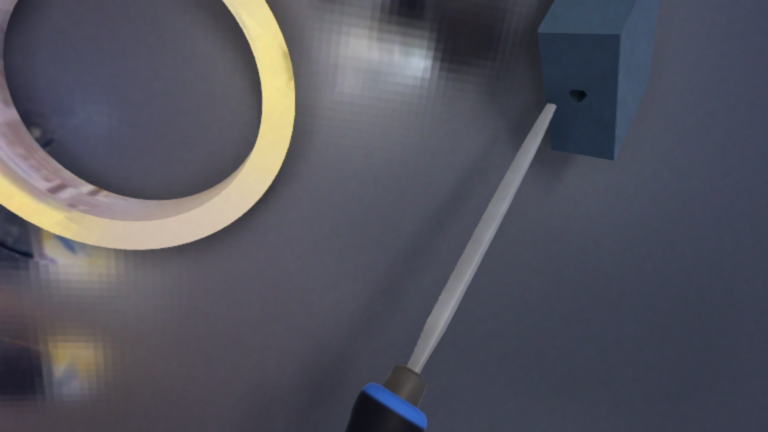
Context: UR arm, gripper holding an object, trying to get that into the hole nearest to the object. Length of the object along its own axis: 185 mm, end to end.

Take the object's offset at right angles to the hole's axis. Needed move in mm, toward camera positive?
3.1 mm

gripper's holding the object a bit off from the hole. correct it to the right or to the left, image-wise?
to the right

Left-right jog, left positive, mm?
-6.0 mm
